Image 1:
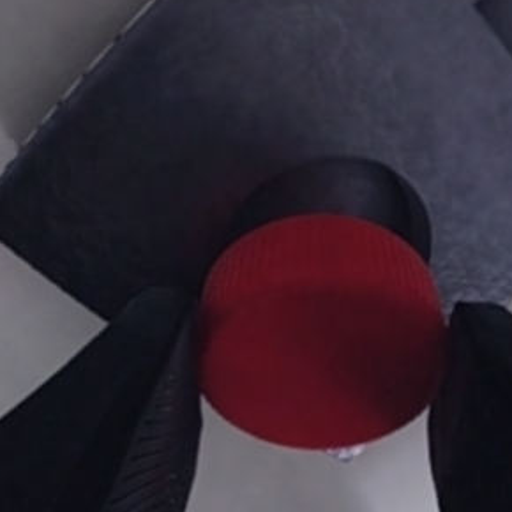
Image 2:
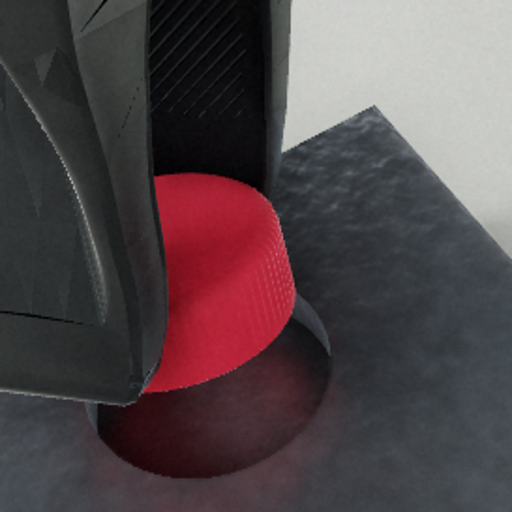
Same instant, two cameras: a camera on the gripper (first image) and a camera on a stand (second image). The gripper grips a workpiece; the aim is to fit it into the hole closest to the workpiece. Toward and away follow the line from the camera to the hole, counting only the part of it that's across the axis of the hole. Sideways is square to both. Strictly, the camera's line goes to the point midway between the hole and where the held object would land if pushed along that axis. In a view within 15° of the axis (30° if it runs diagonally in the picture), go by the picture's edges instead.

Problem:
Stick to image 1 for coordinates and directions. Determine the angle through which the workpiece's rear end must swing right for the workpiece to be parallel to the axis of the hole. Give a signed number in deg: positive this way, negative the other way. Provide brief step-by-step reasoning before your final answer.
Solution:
Leading end at (319, 315)
10 mm back along its center line: (321, 368)
If it were straight, that would be at (345, 358)
The difference has a component of 25.8 px left
At about 8.75 px/mm, that's 25.8 / 8.75 = 2.9 mm
Its rear end leans asin(2.9 / 10) = 17° that way, so its leading end points right
Answer: 17
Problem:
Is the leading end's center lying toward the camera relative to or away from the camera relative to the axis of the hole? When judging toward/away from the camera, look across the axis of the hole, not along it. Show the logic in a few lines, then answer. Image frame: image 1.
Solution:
Image 1: leading end at (319, 315), hole at (330, 263)
Image 2: leading end at (173, 313), hole at (206, 369)
Let g be the gap along the axis, d the offset away from image 1's camera, and s the offset to the right in image 1
s ≈ -4.8 mm
In image 1 it looks 4.8 mm out along the axis: 0.53 g + 0.85 d + 0.05 s = 4.8
In image 2 it looks -1.7 mm across the axis (right is positive): -1.0 d - 0.07 s = -1.7
Solving: g = 6.2 mm, d = 2.0 mm
Answer: away
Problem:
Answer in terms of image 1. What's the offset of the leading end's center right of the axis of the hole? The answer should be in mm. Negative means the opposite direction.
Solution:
-4.8
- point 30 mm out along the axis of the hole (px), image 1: (428, 398)
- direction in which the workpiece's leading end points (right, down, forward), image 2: [0.18, 0.82, 0.54]
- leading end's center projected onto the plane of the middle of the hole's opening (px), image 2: (183, 343)
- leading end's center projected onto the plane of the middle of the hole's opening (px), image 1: (306, 292)
